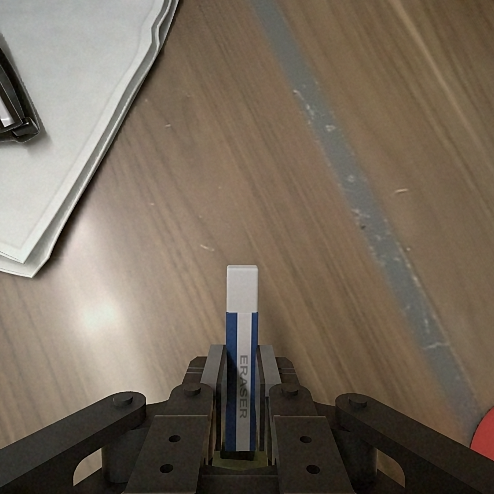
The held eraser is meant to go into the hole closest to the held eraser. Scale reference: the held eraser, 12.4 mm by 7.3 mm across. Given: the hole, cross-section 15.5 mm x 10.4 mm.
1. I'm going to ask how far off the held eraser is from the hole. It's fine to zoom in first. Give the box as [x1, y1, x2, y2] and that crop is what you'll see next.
[140, 290, 320, 470]
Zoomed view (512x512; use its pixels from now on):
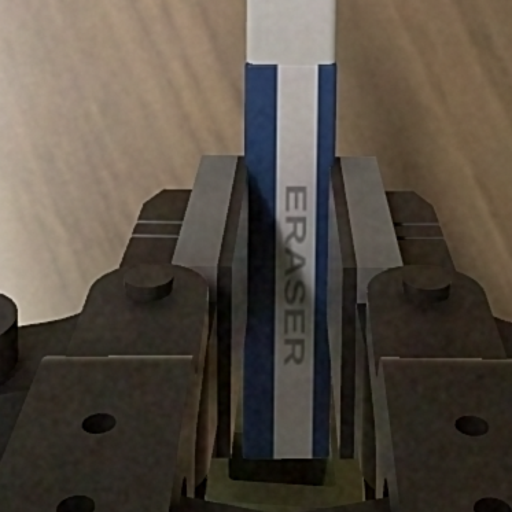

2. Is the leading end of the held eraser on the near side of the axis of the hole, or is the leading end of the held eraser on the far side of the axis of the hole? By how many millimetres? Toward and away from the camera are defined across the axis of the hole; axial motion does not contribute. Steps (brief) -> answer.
Leading end at x=286, y=443, hole at x=280, y=458
Gap along the axis ≈ 3.8 mm
Pushed straight in, it lands at x=282, y=467
Its miss has a component of 8.4 px to the near side
Scale that way ≈ 4.61 px/mm
Offset = 8.4 / 4.61 = 1.8 mm
=> Near side, 1.8 mm

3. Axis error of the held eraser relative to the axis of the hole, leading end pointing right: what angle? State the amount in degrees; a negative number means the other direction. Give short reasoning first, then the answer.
Leading end at x=286, y=443
50 mm back along its center line: x=289, y=111
If it were straight, that would be at x=331, y=113
The difference has a component of 41.6 px left
At about 7.25 px/mm, that's 41.6 / 7.25 = 5.7 mm
Its tail end leans asin(5.7 / 50) = 7° that way, so its leading end points right
=> 7

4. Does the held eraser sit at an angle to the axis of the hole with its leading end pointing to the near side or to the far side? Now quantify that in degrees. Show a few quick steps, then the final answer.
If it were straight, the held eraser would be seen about 55° from end-on
It's seen about 54° from end-on
Its tail end leans 55 - 54 = 1° to the near side, so its leading end points to the far side
=> Far side, 1 degree

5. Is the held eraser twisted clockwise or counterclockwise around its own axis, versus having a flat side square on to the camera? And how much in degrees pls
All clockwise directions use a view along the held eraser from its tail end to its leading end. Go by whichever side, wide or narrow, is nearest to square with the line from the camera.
Counterclockwise, 1 degree
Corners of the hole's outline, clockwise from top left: x=228, y=431, x=329, y=439, x=336, y=487, x=228, y=479
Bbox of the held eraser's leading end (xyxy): [242, 426, 330, 460]
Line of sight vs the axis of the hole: 54 degrees
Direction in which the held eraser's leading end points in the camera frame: [-0.01, 0.99, 0.14]
